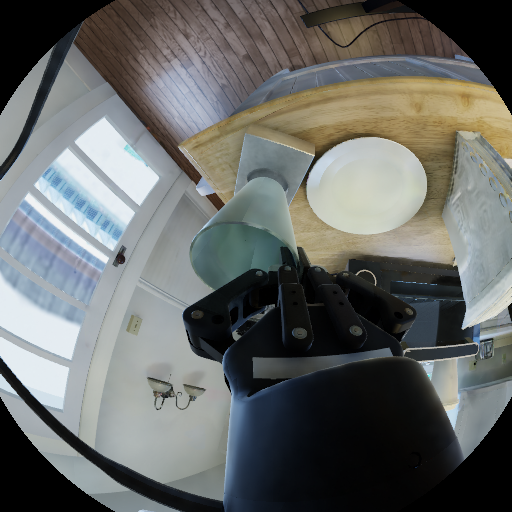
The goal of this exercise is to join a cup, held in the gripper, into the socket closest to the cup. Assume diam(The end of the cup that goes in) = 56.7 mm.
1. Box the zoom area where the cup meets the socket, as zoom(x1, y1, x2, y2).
zoom(120, 100, 350, 330)
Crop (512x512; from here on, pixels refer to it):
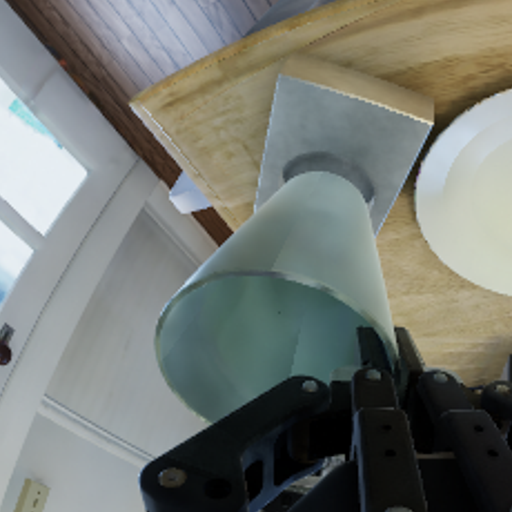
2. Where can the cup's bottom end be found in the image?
(320, 215)
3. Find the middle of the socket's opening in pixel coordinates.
(325, 191)
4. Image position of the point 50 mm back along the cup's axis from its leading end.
(306, 260)
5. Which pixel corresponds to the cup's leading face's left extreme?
(274, 202)
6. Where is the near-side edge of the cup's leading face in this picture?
(333, 172)
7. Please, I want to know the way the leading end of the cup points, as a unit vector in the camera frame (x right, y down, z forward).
[0.16, -0.67, 0.73]
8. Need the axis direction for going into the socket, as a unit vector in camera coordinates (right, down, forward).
[0.22, -0.85, 0.47]
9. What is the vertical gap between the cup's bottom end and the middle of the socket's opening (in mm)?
20 mm
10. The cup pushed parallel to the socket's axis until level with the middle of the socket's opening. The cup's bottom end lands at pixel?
(327, 193)
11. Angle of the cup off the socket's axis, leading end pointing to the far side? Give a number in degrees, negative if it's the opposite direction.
19
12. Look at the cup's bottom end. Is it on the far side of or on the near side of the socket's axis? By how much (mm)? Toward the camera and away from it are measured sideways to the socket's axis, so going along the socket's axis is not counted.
Far side, 1 mm
